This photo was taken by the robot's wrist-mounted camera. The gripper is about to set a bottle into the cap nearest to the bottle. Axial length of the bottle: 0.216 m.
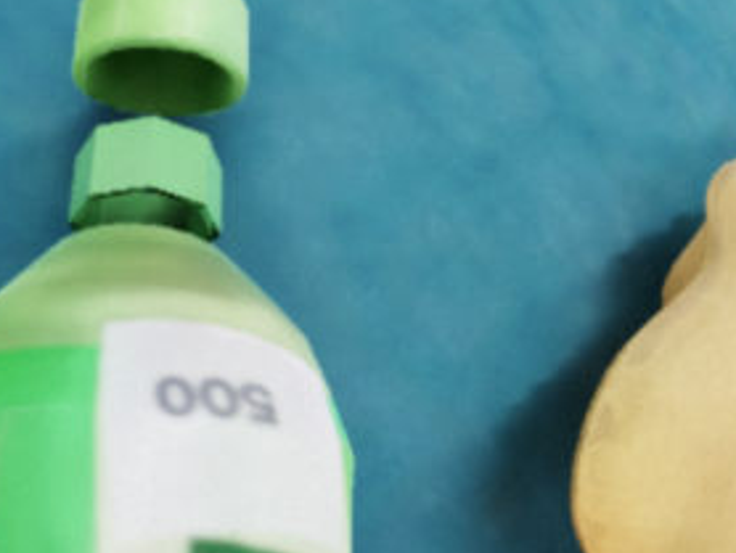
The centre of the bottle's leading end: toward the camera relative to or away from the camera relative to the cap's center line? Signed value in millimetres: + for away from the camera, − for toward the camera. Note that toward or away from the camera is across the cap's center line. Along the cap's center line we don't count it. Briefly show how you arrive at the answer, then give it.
Leading end at [149, 160], cap at [159, 83]
Gap along the axis ≈ 13.1 mm
Pushed straight in, it lands at [154, 97]
Its miss has a component of 13.7 px away from the camera
Scale that way ≈ 2.42 px/mm
Offset = 13.7 / 2.42 = 5.7 mm
Answer: +5.7
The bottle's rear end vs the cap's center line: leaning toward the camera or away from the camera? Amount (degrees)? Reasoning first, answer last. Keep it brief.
If it were straight, the bottle would be seen about 69° from end-on
It's seen about 54° from end-on
Its rear end leans 69 - 54 = 15° toward the camera, so its leading end points away from the camera
Answer: 15 degrees toward
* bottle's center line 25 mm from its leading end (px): [140, 284]
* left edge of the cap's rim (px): [81, 78]
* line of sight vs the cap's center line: 62 degrees
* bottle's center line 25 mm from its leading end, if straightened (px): [136, 295]
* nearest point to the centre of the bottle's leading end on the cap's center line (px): [153, 149]
